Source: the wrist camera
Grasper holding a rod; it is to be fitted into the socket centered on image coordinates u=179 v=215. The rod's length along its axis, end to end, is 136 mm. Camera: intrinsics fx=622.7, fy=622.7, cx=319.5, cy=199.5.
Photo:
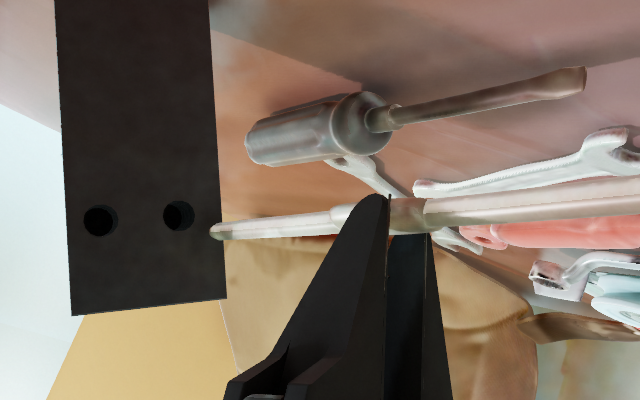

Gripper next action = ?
Swing the rod's tail end 13° left, pivoting on its leading end. Move the rod 9 mm left and 4 mm toward the top of the picture. Then slide it straight in.
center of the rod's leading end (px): [213, 232]
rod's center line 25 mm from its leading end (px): [261, 228]
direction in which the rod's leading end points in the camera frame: [-0.58, 0.08, 0.81]
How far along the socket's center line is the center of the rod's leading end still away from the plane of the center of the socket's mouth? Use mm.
Hard to tell when looking along the axis: probably 0 to 10 mm. A look from the side would settle it.
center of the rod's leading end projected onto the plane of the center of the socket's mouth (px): [212, 232]
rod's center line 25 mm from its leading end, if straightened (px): [237, 231]
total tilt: 13°
